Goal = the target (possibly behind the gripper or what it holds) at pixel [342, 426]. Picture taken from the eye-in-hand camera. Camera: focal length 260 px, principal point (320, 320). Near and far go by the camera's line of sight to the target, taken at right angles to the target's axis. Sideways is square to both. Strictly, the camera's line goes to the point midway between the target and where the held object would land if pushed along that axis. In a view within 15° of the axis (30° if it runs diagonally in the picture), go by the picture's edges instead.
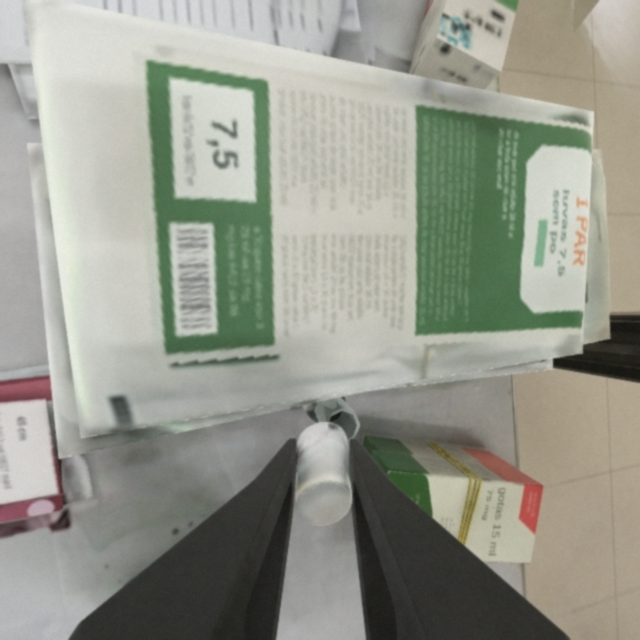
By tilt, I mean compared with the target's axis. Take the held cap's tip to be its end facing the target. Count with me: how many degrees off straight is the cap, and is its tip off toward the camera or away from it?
5 degrees, toward the camera.
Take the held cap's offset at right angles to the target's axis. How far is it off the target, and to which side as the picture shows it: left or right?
11.2 mm to the left
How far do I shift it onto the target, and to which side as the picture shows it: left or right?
11.2 mm to the right
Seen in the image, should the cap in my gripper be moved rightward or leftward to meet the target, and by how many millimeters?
Rightward, 11.2 mm
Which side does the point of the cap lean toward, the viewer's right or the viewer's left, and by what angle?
The viewer's right, 14°
